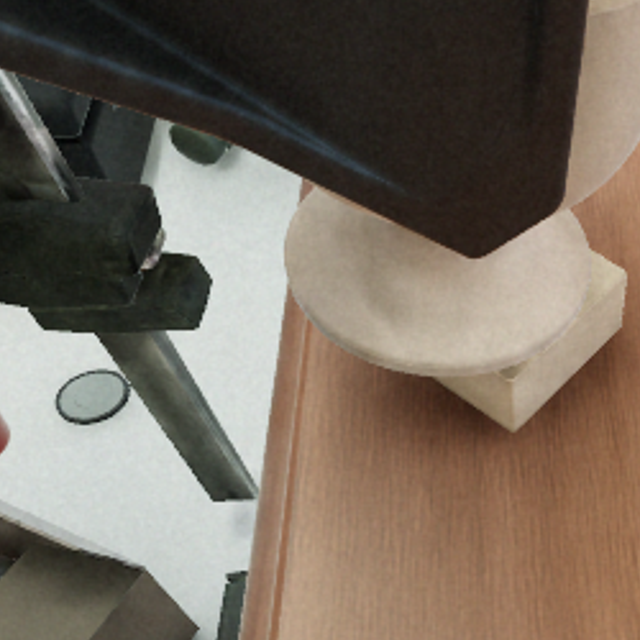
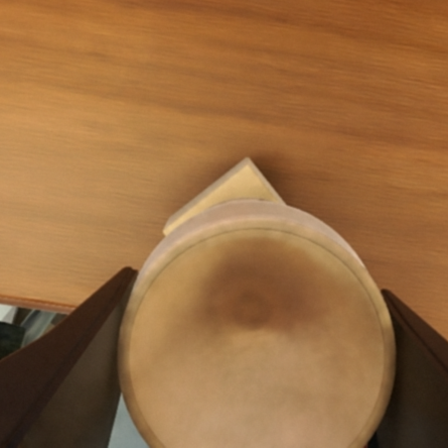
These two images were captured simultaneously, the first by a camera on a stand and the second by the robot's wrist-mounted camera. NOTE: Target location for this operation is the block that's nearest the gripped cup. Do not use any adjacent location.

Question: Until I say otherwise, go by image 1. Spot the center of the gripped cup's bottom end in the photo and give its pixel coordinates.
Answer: (445, 265)
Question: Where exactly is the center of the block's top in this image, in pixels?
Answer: (500, 275)
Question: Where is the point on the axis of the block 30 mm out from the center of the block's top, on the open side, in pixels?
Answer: (493, 123)
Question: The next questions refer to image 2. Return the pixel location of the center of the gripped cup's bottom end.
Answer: (247, 278)
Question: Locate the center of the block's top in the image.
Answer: (238, 240)
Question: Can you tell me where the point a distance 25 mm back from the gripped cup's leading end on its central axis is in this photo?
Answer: (250, 306)
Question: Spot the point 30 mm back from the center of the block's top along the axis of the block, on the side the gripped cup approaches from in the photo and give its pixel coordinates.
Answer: (237, 276)
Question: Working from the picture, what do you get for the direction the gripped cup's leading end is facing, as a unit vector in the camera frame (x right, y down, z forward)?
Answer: [0.00, 0.00, 1.00]
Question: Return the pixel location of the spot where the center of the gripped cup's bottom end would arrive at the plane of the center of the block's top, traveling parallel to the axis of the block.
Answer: (247, 270)
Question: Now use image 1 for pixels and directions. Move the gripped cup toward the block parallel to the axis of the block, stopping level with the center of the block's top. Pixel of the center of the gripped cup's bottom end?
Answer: (449, 294)
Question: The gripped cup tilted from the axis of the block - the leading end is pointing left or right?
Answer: left
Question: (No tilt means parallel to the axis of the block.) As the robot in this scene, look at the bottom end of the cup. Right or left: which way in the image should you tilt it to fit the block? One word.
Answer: right
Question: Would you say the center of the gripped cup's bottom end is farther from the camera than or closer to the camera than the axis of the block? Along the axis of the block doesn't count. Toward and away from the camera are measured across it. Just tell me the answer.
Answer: closer
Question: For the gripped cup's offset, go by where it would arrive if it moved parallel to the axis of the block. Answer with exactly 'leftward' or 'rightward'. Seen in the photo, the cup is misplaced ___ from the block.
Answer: leftward
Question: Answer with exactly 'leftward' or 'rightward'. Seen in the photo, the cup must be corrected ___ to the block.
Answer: rightward
